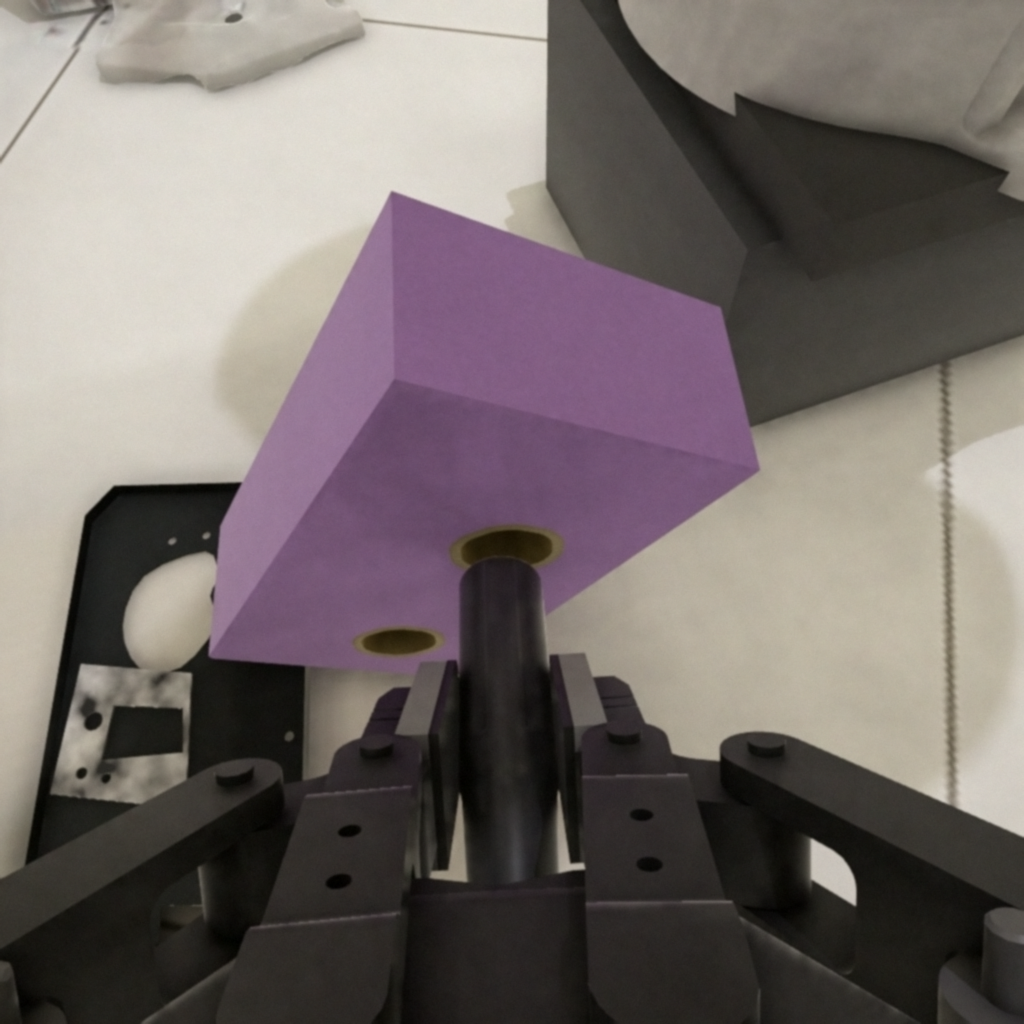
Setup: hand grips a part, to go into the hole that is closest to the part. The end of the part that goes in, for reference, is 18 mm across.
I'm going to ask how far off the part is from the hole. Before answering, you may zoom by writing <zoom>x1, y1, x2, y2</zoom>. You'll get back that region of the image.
<zoom>310, 380, 760, 830</zoom>
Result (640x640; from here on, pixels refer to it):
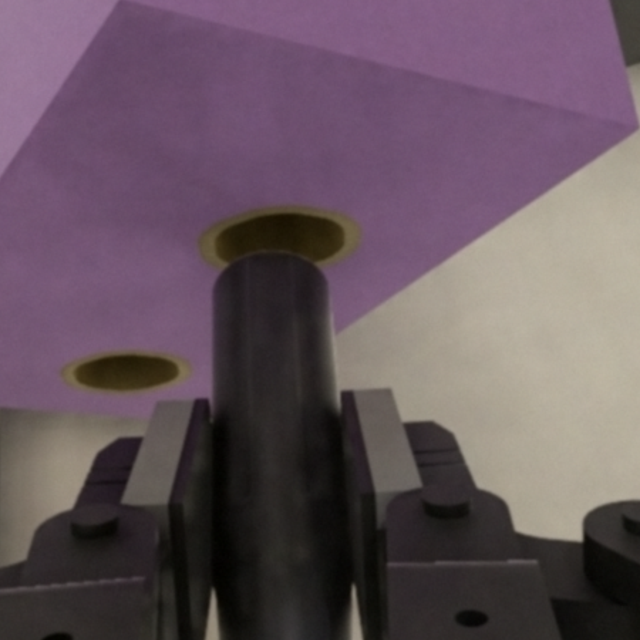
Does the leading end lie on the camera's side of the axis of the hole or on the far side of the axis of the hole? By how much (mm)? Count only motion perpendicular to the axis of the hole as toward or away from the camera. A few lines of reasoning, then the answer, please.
Leading end at [270, 277], hole at [280, 243]
Gap along the axis ≈ 5.6 mm
Pushed straight in, it lands at [267, 244]
Its miss has a component of 0.4 px away from the camera
Scale that way ≈ 2.72 px/mm
Offset = 0.4 / 2.72 = 0.1 mm
Answer: far side, 0.1 mm
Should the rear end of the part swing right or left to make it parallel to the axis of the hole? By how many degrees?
right, 1°
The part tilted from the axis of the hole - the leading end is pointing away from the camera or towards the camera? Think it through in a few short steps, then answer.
If it were straight, the part would be seen about 67° from end-on
It's seen about 51° from end-on
Its rear end leans 67 - 51 = 16° towards the camera, so its leading end points away from the camera
Answer: away
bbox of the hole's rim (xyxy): [214, 213, 345, 270]
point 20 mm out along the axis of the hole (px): [290, 367]
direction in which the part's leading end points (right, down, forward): [-0.04, -0.73, 0.69]
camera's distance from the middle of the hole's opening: 18.6 cm
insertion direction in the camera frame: [-0.08, -0.88, 0.46]
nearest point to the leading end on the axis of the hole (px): [282, 276]
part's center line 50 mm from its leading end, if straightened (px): [296, 623]
